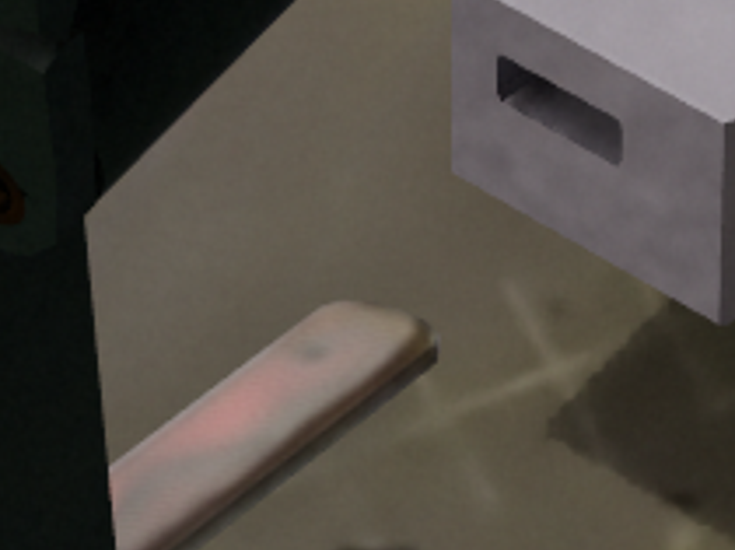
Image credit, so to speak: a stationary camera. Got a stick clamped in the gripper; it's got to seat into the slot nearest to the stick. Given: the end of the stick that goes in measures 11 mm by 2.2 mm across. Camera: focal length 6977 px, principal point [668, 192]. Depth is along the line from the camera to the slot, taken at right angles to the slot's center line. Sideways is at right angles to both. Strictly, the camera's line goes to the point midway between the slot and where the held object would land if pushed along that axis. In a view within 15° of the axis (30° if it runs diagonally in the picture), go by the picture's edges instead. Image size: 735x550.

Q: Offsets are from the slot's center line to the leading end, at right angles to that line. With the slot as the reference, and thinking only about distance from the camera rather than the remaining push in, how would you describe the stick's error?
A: Further from the camera than the target
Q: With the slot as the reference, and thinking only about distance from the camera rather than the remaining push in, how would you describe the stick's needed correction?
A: Closer to the camera
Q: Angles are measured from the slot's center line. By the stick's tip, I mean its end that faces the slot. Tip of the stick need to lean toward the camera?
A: Yes
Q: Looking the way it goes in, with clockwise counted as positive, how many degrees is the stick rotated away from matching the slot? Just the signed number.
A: -5
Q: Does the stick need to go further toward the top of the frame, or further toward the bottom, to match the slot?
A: Further toward the top
